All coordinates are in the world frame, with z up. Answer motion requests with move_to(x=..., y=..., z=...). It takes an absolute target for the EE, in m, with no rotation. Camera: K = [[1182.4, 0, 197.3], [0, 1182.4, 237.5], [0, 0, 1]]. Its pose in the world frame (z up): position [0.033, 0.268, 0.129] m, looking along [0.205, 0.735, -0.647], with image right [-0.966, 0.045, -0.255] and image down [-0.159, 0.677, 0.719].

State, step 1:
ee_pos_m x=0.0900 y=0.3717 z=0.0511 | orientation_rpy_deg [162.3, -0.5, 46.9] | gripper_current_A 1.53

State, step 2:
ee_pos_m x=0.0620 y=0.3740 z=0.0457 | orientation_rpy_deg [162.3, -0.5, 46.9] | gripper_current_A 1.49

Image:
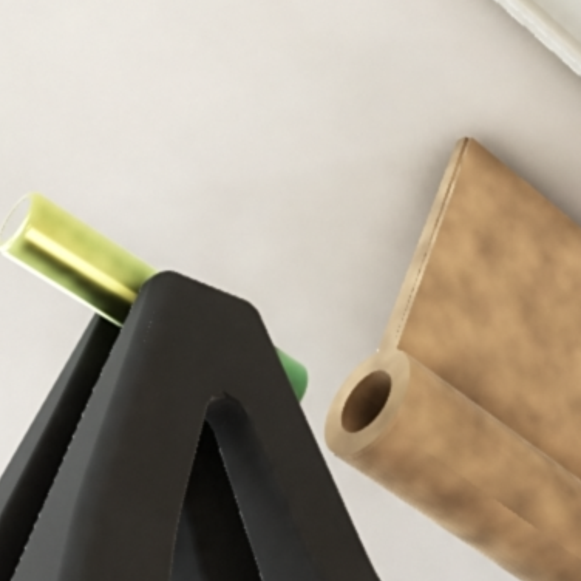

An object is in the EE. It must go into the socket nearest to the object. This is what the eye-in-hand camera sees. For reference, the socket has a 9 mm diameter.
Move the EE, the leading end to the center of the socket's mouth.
move_to(x=0.0535, y=0.3776, z=0.0420)
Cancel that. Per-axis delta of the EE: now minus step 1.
x=-0.0280 y=0.0023 z=-0.0054
